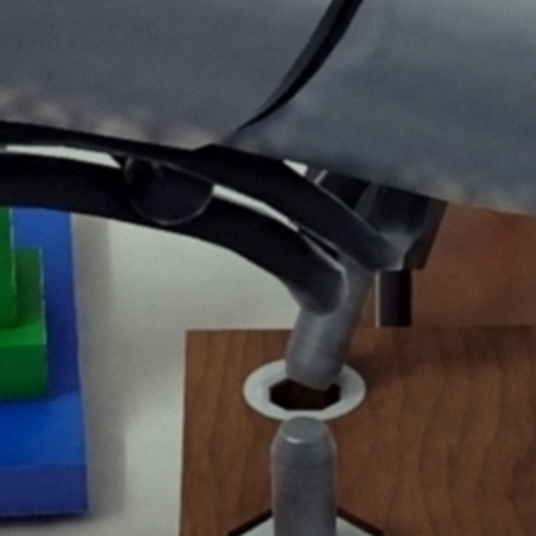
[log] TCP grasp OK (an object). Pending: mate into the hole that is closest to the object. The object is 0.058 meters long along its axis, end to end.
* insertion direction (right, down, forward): [0.03, 0.85, 0.53]
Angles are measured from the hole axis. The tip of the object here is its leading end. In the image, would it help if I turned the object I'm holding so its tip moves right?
Yes
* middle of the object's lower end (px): (305, 382)
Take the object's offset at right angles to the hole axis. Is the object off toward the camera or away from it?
toward
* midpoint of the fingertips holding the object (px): (409, 105)
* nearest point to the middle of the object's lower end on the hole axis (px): (304, 376)
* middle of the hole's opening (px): (304, 389)
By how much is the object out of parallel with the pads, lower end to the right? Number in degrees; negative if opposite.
-1
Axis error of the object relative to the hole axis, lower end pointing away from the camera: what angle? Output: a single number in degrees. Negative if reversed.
-23
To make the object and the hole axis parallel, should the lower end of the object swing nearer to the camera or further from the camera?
further
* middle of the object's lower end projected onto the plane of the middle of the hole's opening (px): (305, 395)
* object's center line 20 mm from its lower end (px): (346, 269)
